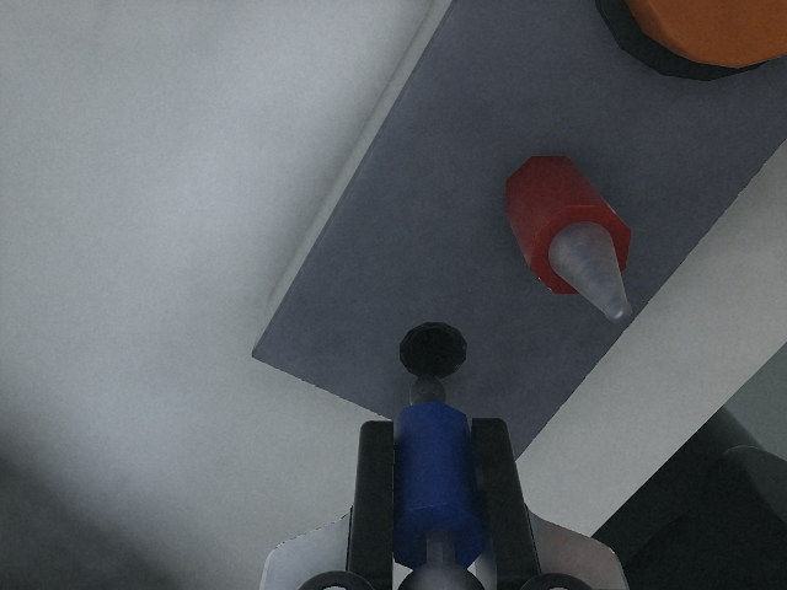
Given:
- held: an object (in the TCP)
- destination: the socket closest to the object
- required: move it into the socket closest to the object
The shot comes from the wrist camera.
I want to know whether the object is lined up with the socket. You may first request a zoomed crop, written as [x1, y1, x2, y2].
[350, 270, 530, 450]
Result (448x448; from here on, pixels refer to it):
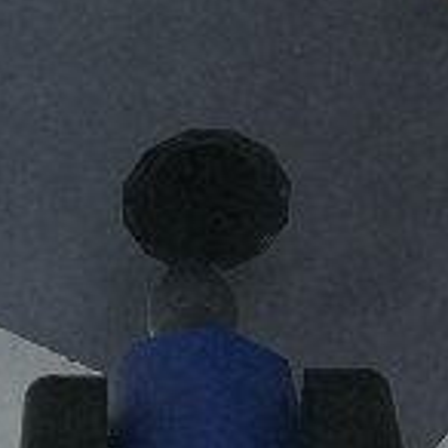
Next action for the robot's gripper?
Shift the object 0.002 m right and 0.006 m closer to the camera. Then slide it straight in.
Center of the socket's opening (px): (206, 202)
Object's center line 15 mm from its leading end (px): (197, 385)
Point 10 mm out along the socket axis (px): (214, 265)
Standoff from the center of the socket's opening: 0.003 m
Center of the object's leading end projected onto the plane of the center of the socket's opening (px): (189, 264)
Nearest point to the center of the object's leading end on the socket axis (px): (208, 218)
